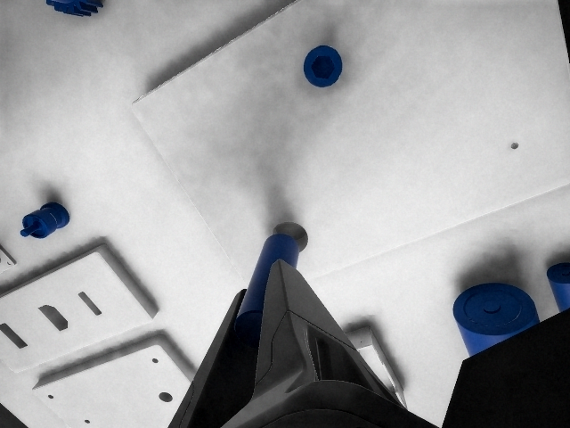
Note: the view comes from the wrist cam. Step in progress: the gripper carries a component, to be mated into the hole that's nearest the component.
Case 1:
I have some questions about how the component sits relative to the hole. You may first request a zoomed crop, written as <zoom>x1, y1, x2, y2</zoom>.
<zoom>210, 210, 360, 360</zoom>
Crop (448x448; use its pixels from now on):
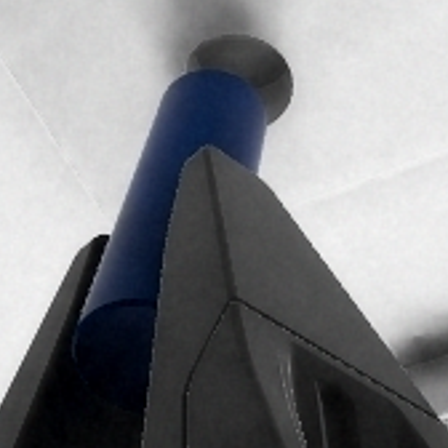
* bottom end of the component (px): (213, 115)
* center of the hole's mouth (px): (237, 84)
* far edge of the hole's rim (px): (227, 131)
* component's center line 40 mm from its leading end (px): (161, 302)
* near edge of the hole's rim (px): (246, 35)
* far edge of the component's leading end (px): (205, 160)
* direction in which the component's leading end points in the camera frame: [0.14, -0.43, 0.89]
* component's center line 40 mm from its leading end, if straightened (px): (175, 297)

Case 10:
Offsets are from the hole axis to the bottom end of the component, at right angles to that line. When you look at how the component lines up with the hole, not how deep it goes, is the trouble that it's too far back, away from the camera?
Yes

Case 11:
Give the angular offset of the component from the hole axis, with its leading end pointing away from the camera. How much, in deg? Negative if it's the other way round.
-2

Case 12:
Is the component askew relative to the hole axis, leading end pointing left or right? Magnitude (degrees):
right, 2 degrees
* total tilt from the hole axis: 3 degrees
